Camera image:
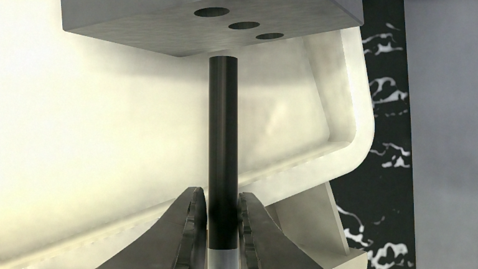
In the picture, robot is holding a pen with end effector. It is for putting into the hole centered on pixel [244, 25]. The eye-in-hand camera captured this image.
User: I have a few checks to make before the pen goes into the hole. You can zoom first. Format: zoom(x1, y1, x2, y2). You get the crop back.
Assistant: zoom(160, 0, 320, 160)
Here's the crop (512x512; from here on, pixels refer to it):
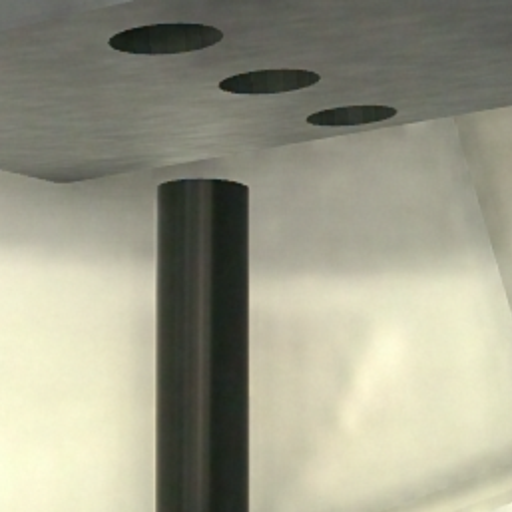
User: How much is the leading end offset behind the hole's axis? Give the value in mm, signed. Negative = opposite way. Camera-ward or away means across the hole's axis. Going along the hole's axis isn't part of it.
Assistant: +1.3
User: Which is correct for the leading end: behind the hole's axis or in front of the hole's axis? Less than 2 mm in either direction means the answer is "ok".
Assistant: ok
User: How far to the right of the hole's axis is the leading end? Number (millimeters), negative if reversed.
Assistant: -7.1
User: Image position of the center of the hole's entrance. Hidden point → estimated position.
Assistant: [269, 82]
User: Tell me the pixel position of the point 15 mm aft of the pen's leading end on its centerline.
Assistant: [202, 344]
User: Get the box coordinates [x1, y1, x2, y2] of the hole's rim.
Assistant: [218, 69, 320, 94]
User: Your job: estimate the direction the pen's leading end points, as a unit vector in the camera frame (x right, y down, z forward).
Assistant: [0.00, -1.00, 0.07]
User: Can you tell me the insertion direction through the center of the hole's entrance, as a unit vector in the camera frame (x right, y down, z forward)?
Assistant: [-0.08, -1.00, 0.03]
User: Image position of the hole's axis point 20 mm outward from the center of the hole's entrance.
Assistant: [285, 291]
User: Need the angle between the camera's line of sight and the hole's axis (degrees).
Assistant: 77
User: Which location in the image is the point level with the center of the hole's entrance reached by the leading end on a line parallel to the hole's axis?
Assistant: [194, 90]
